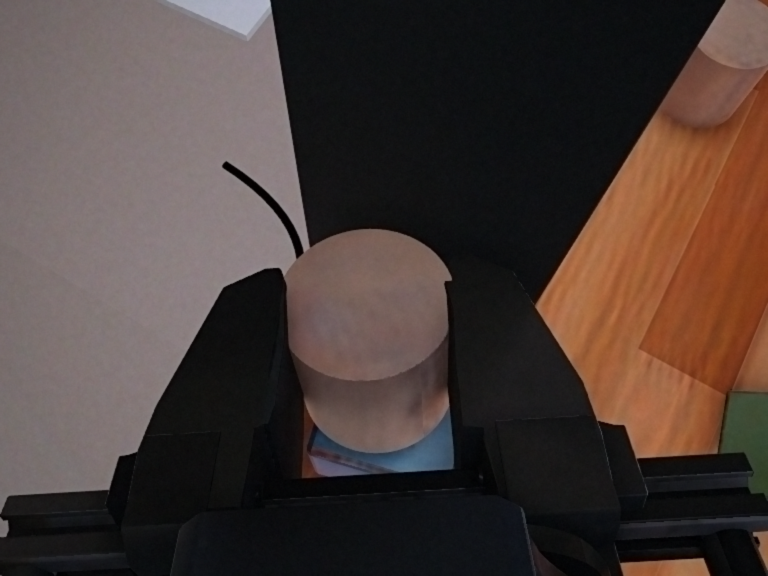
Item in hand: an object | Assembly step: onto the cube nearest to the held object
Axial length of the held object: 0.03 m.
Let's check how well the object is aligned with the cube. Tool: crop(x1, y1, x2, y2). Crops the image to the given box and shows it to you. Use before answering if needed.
crop(90, 146, 520, 576)
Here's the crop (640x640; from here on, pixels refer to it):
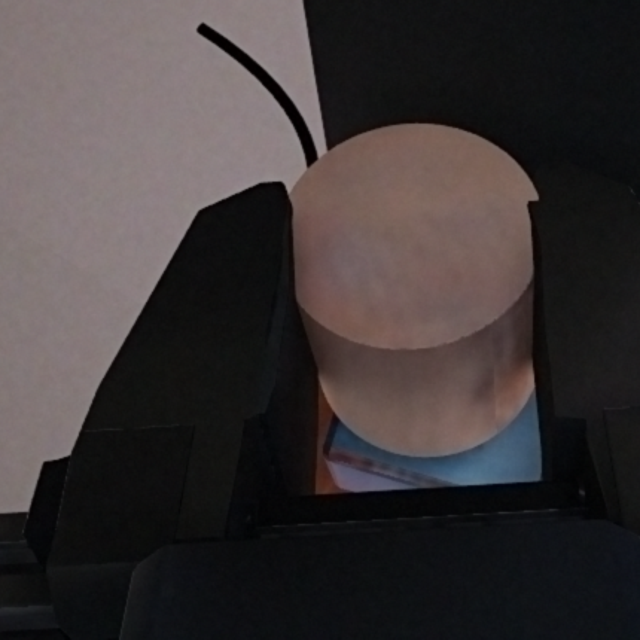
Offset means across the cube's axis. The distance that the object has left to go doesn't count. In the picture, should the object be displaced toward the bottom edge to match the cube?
Yes
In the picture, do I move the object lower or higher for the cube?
Move it lower in the picture.
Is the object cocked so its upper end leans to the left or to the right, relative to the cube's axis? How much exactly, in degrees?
left, 5°
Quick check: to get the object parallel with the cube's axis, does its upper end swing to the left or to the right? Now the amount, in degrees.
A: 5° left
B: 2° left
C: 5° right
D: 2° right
C
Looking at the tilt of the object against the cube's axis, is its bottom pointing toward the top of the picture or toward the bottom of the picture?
down
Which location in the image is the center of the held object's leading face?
(428, 351)
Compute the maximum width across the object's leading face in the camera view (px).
223 px
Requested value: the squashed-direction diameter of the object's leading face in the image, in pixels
200 px
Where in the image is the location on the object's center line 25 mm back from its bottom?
(413, 250)
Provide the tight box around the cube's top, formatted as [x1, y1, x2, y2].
[317, 250, 590, 521]
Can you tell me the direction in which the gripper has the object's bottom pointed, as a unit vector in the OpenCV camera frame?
[0.06, 0.56, 0.83]
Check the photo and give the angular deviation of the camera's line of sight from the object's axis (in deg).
27°
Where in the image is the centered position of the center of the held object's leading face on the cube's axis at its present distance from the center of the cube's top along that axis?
(460, 368)
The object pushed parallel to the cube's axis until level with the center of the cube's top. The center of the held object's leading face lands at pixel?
(427, 363)
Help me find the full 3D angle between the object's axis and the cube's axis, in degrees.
13°
